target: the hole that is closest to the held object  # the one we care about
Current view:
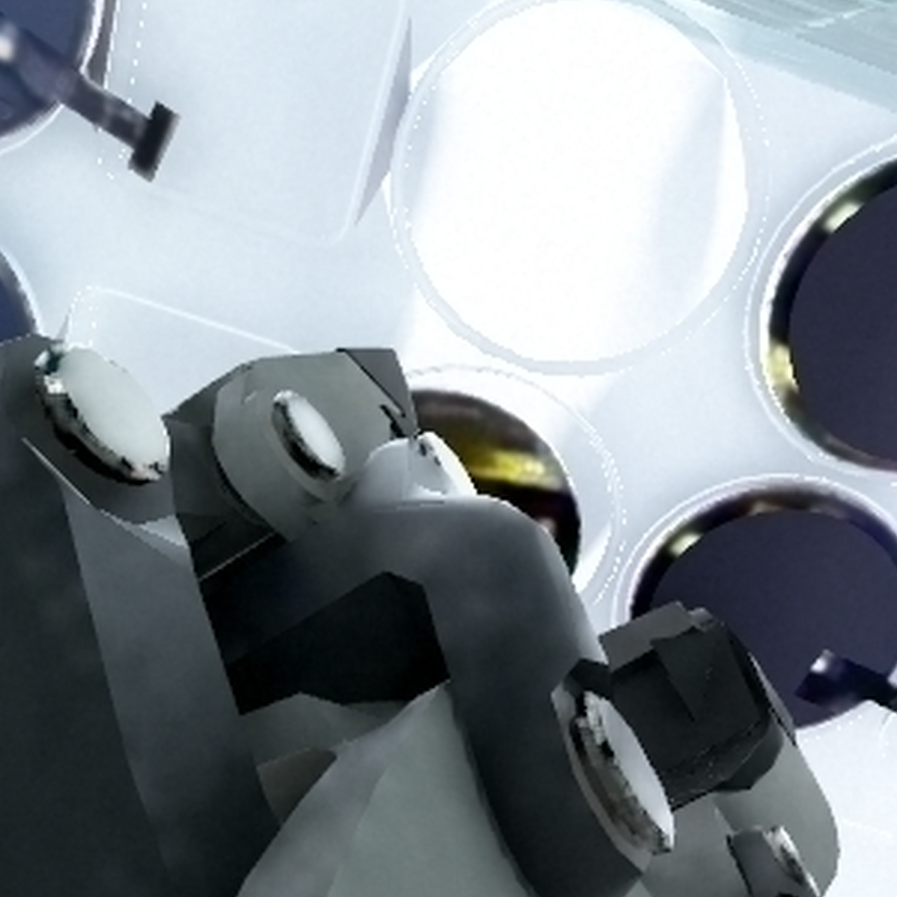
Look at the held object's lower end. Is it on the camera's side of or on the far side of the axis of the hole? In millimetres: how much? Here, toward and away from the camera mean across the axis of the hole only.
0 mm
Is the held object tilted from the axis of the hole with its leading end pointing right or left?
Left
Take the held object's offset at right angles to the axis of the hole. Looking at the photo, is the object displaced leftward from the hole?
Yes
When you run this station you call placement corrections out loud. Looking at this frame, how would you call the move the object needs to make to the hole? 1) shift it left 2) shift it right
2
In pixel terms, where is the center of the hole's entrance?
(460, 522)
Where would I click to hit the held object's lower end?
(425, 531)
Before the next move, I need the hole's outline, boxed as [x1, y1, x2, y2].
[303, 369, 618, 656]
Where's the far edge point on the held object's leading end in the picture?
(400, 661)
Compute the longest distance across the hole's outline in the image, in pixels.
317
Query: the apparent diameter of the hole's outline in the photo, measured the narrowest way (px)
285
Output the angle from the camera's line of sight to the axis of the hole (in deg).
25
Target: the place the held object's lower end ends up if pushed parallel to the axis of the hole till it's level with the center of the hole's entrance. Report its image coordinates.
(429, 515)
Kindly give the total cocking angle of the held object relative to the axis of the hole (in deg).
3
